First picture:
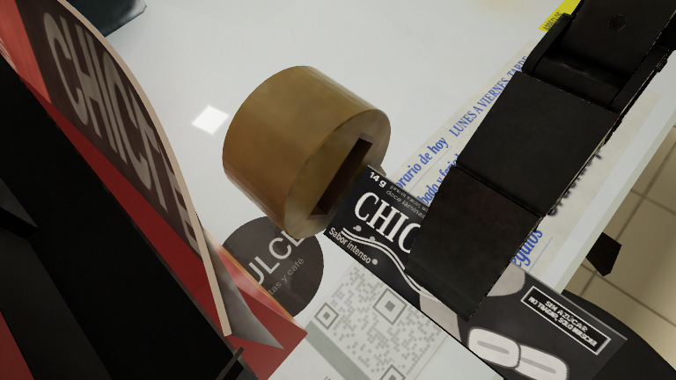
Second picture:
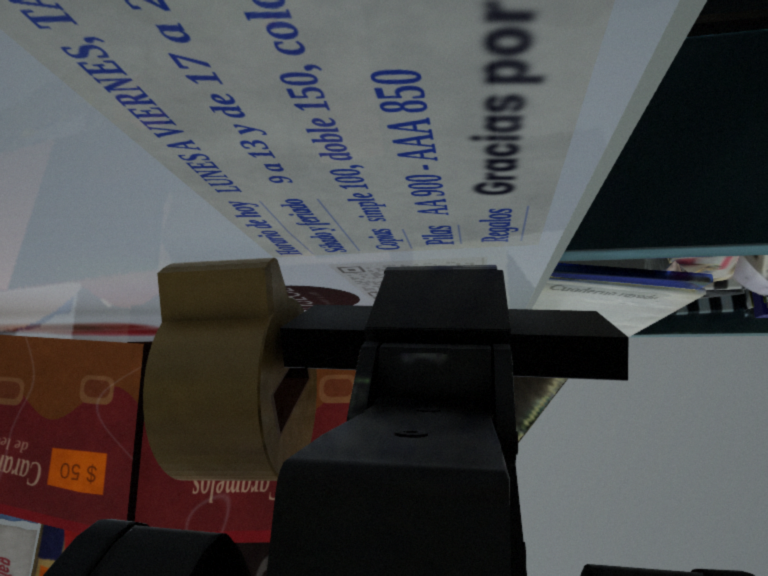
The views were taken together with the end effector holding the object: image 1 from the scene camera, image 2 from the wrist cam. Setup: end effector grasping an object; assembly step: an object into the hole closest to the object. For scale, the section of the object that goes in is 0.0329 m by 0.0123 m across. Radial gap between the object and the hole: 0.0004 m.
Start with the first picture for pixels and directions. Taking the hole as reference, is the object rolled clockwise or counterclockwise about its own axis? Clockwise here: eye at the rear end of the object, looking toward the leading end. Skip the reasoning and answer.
Clockwise

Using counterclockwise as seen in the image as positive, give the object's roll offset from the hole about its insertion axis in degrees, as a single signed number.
-9

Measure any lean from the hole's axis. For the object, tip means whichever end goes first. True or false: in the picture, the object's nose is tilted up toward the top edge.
False
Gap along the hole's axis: 2 mm
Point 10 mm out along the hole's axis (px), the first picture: [361, 194]
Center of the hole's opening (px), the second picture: [293, 385]

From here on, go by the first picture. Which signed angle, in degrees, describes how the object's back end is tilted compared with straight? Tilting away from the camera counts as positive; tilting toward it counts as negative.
-3°

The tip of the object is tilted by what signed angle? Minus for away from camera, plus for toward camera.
-3°
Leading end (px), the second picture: [299, 333]
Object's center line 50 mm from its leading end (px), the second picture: [452, 337]
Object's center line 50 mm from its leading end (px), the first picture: [452, 277]
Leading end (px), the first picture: [349, 200]

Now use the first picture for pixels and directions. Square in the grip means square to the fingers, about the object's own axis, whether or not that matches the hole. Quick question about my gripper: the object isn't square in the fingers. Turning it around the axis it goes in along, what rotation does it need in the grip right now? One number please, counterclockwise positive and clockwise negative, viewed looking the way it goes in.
11°

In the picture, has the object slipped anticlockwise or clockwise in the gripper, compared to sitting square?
clockwise
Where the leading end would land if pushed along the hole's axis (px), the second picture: [293, 333]
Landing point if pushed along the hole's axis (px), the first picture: [346, 198]
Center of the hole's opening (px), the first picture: [341, 178]
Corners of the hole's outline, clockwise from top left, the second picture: [303, 344], [308, 378], [280, 433], [273, 394]
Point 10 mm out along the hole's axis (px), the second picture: [323, 384]
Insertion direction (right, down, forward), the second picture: [-0.99, 0.05, 0.14]

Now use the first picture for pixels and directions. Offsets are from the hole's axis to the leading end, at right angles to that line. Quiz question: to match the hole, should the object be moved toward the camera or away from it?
Toward it

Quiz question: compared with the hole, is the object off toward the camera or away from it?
Away from it

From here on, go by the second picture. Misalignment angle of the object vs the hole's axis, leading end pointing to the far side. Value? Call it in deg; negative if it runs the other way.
1

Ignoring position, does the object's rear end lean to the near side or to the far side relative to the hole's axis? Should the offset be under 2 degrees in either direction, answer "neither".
neither
